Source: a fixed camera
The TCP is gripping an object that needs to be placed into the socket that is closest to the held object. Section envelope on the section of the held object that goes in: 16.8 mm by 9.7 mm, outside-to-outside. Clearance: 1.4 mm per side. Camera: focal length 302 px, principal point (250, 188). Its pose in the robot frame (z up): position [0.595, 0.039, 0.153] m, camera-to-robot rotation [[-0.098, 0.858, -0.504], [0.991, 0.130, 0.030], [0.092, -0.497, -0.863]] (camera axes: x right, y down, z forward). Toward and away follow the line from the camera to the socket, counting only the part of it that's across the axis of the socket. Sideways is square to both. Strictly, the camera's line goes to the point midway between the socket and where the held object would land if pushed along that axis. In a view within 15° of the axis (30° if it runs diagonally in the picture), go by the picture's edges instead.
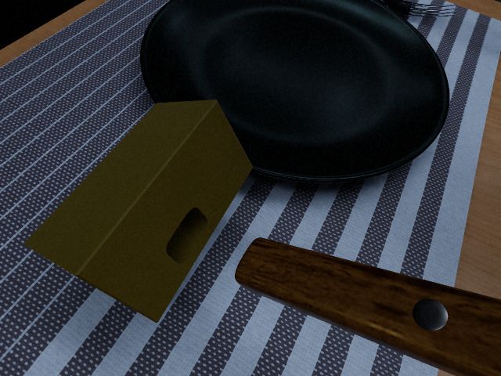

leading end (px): (247, 261)
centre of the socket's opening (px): (188, 235)
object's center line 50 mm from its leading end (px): (399, 311)
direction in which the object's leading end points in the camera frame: [-0.66, -0.04, 0.75]
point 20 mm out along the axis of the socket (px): (231, 248)
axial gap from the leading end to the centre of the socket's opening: 21.7 mm
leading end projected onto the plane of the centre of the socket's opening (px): (201, 246)
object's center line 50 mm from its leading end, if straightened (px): (412, 315)
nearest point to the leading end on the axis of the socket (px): (235, 249)
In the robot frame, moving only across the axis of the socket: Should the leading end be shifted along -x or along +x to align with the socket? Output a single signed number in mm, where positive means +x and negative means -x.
-0.7
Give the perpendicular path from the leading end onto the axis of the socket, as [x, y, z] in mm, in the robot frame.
[-0.7, -4.7, 7.8]
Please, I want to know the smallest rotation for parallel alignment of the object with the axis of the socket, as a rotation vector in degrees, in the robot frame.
[-13, 3, 4]
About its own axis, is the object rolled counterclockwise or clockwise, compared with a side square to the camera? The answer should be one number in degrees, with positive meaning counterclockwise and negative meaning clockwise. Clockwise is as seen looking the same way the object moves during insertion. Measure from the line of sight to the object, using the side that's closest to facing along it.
-17
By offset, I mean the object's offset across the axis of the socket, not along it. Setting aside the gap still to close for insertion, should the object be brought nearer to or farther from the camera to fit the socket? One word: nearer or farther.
nearer
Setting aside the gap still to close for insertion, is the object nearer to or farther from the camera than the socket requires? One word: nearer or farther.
farther
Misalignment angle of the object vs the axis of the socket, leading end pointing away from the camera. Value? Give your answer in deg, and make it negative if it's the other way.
+14
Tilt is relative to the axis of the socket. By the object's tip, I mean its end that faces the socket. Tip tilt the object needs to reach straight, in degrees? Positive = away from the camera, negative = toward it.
-14°
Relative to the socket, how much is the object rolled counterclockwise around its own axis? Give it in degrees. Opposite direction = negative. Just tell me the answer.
+2
